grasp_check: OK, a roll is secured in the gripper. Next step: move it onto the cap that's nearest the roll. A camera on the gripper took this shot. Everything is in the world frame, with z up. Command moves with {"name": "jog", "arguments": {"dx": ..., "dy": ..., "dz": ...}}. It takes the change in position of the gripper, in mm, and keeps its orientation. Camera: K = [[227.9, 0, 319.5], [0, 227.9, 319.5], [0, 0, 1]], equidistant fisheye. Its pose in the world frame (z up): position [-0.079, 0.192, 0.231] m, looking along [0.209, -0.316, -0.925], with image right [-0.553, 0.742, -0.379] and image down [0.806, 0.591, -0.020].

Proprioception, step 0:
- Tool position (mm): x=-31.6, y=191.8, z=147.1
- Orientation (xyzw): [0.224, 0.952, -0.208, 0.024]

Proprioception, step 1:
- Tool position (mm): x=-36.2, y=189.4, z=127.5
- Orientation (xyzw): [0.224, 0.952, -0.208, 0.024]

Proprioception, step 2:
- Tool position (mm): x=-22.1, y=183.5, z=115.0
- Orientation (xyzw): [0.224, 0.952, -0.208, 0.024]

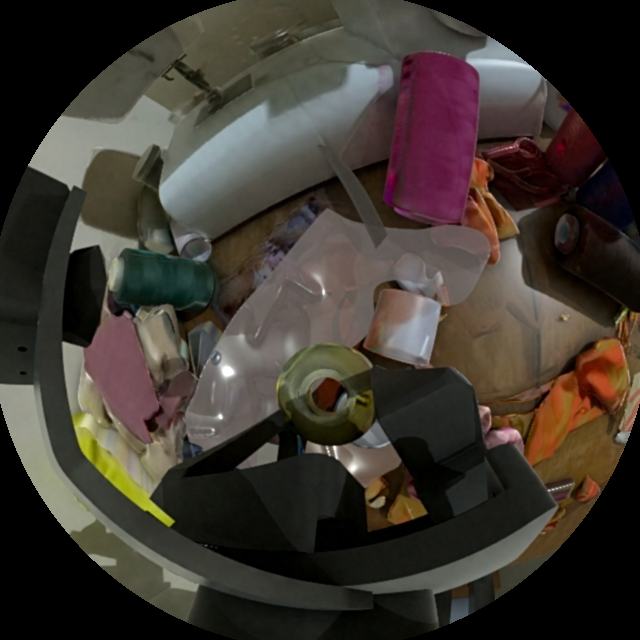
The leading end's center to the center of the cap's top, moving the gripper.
{"name": "jog", "arguments": {"dx": 1.7, "dy": 26.8, "dz": -10.9}}
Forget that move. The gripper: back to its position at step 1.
{"name": "jog", "arguments": {"dx": -14.1, "dy": 5.9, "dz": 12.5}}
